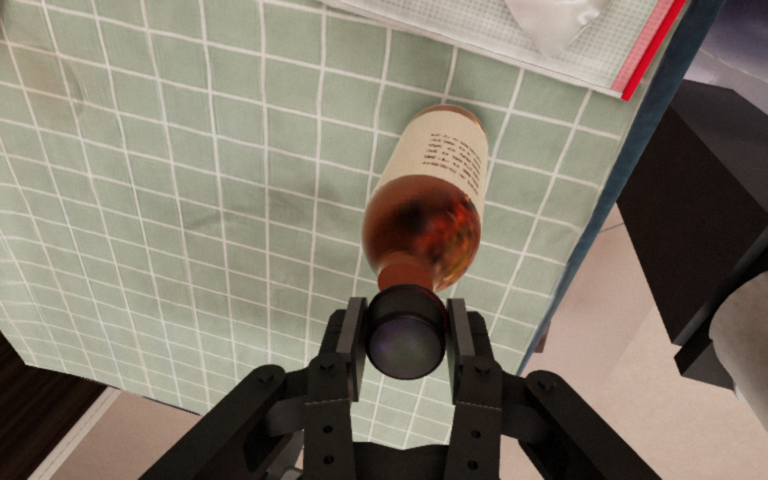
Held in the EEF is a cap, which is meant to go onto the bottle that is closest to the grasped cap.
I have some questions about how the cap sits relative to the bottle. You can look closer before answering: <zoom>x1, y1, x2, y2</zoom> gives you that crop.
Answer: <zoom>290, 240, 490, 440</zoom>
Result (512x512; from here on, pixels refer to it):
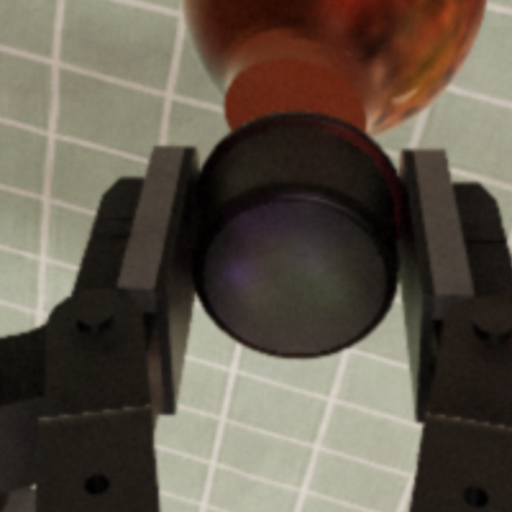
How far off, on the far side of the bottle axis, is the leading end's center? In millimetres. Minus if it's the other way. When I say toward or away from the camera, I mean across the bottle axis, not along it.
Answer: -4.2
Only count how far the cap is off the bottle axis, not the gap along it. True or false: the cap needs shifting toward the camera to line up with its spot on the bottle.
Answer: False
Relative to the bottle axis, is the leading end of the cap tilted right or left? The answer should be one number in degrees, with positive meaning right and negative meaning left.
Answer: -5
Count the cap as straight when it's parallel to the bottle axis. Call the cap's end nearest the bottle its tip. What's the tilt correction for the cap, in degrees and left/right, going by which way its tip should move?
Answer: 5° right
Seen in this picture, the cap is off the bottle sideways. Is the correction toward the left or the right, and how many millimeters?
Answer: Toward the left, 4.6 mm
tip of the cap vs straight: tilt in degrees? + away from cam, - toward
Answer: +14°
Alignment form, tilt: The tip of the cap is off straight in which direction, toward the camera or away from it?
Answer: The tip is off straight by 14° away from the camera.
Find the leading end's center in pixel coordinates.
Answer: [299, 202]
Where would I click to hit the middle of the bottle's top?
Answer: [294, 116]
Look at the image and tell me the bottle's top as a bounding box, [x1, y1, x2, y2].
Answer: [223, 58, 366, 171]
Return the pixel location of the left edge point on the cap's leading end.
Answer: [198, 178]
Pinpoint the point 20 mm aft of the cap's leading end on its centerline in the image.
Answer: [294, 275]
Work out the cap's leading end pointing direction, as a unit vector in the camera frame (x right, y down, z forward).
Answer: [0.08, -0.37, 0.93]
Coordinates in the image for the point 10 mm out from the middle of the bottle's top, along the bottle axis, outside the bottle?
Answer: [283, 153]
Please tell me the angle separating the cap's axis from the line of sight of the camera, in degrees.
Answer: 32 degrees
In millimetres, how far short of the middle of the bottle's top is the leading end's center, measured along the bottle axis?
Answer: 24.5 mm
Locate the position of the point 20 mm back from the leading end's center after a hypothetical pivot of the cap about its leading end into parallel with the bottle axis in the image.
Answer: [274, 297]
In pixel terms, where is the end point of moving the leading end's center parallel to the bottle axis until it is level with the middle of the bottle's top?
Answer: [323, 106]
